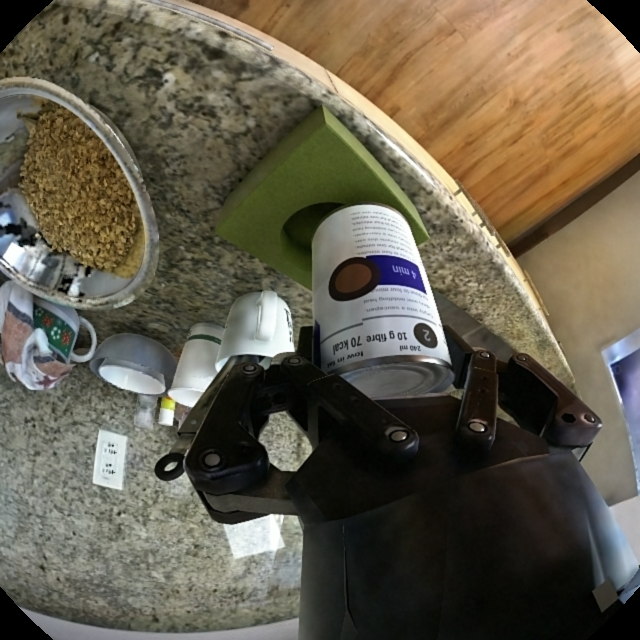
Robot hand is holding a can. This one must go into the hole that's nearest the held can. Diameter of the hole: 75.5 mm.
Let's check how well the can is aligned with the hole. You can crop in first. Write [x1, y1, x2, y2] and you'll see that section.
[190, 80, 530, 420]
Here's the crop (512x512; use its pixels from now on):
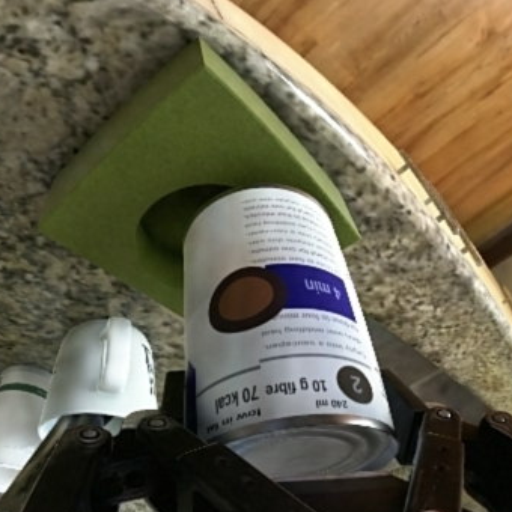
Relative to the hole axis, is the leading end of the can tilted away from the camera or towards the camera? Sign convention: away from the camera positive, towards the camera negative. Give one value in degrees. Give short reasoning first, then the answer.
Leading end at x=259, y=246
50 mm back along its center line: x=273, y=326
If it were straight, that would be at x=275, y=326
The difference has a component of 0.4 px towards the camera
At about 1.45 px/mm, that's 0.4 / 1.45 = 0.3 mm
Its tail end leans asin(0.3 / 50) = 0° that way
=> 0
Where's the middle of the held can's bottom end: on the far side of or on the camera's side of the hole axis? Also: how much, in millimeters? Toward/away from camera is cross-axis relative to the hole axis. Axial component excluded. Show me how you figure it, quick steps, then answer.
Leading end at x=259, y=246, hole at x=206, y=243
Gap along the axis ≈ 14.5 mm
Pushed straight in, it lands at x=255, y=227
Its miss has a component of 9.7 px towards the camera
Scale that way ≈ 1.45 px/mm
Offset = 9.7 / 1.45 = 6.7 mm
=> camera's side, 6.7 mm
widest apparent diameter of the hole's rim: 144 px
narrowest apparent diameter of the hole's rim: 107 px
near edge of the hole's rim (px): x=194, y=185
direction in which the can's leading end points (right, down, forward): [-0.02, -0.84, 0.55]
